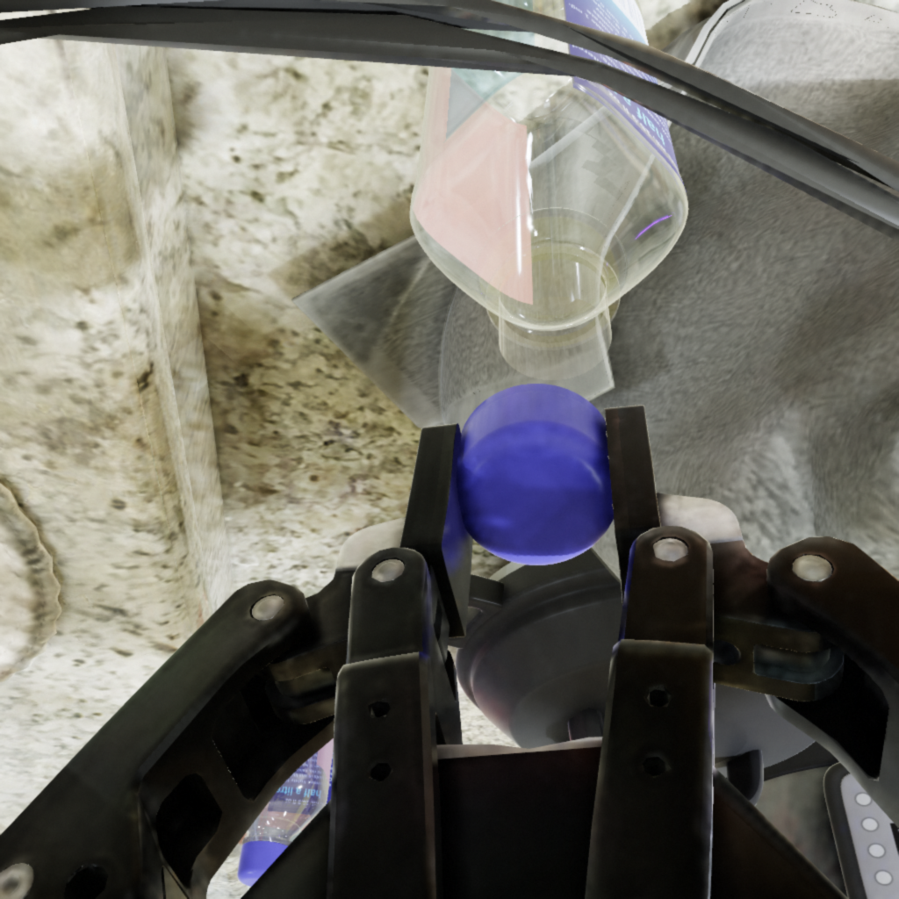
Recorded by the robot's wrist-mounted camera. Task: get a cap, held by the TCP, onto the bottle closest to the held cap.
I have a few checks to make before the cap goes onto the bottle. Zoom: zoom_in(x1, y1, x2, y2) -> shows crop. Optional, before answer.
zoom_in(380, 300, 730, 650)
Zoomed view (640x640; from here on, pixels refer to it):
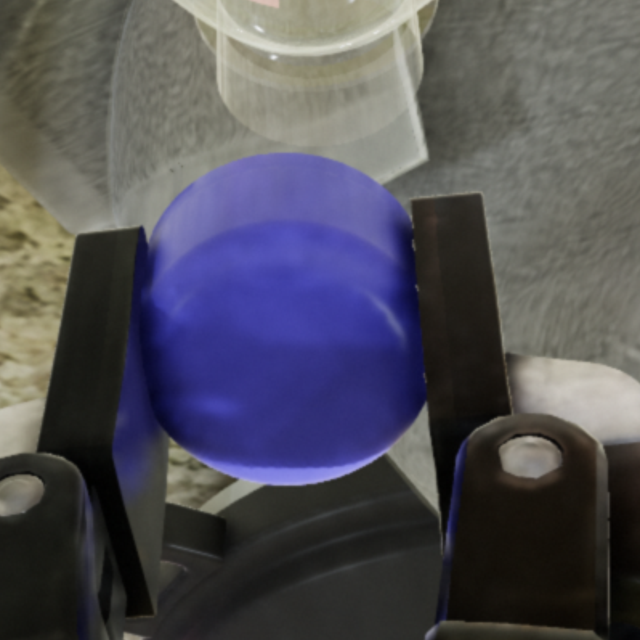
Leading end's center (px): (283, 281)
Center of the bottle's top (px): (319, 73)
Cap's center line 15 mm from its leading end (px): (284, 350)
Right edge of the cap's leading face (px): (427, 275)
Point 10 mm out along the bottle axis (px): (322, 130)
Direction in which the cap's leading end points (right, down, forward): [0.08, -0.47, 0.88]
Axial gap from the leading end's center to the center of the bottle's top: 33.7 mm
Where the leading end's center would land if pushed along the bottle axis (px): (278, 74)
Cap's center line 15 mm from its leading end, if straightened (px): (286, 390)

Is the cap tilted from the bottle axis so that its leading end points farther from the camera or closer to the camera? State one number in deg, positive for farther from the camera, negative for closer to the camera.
21

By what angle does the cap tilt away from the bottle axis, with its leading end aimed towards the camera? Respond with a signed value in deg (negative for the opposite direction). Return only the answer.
-21

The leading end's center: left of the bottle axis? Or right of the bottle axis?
Left

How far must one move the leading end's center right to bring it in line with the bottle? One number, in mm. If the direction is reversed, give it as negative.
5.0

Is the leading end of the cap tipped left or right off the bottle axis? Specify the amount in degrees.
0 degrees
